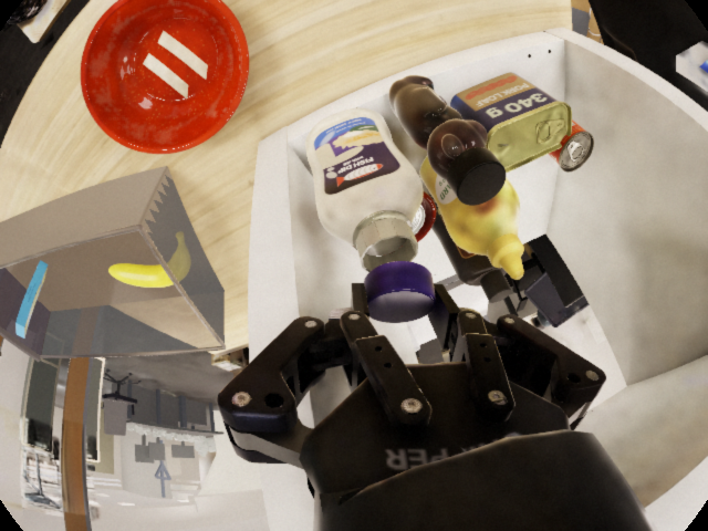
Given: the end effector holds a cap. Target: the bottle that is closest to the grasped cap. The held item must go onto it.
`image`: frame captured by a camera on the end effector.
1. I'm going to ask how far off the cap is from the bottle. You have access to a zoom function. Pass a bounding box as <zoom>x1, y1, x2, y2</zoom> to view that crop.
<zoom>340, 220, 460, 340</zoom>
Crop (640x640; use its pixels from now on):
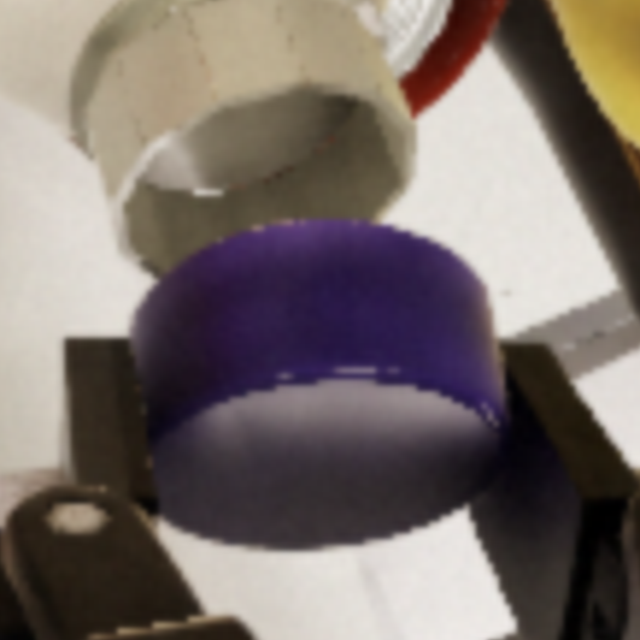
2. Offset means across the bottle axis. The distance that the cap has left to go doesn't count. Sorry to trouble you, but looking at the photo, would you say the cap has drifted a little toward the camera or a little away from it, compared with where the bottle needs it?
away
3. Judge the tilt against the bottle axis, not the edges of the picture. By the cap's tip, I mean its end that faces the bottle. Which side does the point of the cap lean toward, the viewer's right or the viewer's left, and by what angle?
The viewer's right, 11°
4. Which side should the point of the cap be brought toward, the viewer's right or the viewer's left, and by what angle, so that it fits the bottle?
The viewer's left, 11°
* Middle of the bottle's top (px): (267, 193)
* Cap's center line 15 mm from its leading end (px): (319, 452)
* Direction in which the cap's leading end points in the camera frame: [0.00, -0.82, 0.57]
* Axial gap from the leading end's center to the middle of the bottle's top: 16 mm
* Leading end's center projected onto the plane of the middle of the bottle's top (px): (269, 216)
